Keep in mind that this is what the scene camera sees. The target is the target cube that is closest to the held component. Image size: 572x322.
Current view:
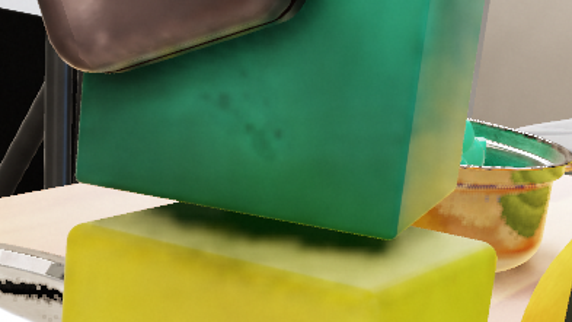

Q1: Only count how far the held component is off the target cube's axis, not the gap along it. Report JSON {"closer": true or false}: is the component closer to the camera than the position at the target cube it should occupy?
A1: {"closer": false}
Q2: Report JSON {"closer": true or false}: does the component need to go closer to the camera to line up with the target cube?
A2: {"closer": true}
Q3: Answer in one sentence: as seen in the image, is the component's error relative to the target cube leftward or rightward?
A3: Its error is leftward.
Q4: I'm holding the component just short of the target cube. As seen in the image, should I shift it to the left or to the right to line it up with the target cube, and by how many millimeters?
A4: To the right, 2 mm
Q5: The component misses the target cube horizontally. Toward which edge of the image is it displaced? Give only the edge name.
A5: left
